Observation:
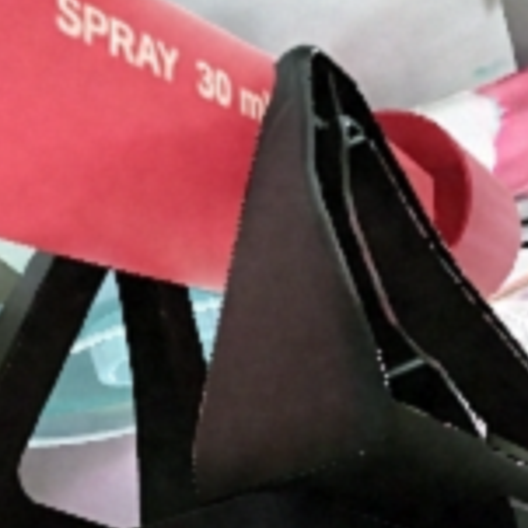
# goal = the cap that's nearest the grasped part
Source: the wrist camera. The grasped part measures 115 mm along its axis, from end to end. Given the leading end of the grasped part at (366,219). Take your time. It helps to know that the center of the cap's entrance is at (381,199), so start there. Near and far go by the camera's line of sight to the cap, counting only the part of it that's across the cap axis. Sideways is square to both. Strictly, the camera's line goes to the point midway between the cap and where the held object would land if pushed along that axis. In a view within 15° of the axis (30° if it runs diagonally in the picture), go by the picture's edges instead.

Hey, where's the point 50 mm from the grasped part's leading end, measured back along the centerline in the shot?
(184,153)

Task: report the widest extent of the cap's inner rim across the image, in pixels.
177 px

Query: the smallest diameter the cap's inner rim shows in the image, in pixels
160 px

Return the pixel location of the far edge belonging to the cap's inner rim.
(312,161)

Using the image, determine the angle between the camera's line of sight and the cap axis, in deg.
25.6°

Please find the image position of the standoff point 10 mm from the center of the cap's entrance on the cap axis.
(359,186)

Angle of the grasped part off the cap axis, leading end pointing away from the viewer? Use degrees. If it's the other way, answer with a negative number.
-6.1

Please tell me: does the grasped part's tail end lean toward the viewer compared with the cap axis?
No

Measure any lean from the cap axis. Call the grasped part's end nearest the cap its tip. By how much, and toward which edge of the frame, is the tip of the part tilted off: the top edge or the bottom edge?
5.0° toward the top edge

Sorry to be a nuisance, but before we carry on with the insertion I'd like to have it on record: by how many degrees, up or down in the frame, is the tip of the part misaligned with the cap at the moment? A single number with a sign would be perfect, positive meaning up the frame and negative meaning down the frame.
+5.0°
